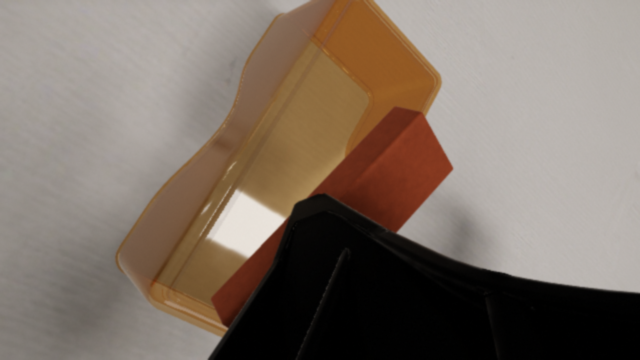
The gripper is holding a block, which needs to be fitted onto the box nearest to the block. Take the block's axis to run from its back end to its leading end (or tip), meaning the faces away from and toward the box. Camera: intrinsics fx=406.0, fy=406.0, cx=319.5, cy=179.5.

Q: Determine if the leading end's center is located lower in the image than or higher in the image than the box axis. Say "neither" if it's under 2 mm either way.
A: lower
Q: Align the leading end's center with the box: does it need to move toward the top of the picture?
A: yes
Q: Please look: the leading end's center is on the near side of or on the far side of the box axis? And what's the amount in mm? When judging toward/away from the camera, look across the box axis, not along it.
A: 9 mm to the near side
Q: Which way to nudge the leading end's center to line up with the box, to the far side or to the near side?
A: far side
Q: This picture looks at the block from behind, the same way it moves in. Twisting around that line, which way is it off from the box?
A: Clockwise.
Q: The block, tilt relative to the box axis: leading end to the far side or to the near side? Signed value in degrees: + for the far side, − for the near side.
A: -2
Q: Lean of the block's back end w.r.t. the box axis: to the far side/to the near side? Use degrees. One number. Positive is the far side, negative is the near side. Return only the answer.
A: 2
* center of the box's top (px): [328, 169]
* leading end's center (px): [328, 221]
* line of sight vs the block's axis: 39°
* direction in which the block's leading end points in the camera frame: [-0.49, -0.30, 0.82]
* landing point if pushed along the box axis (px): [304, 215]
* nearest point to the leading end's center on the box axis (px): [355, 169]
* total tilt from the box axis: 15°
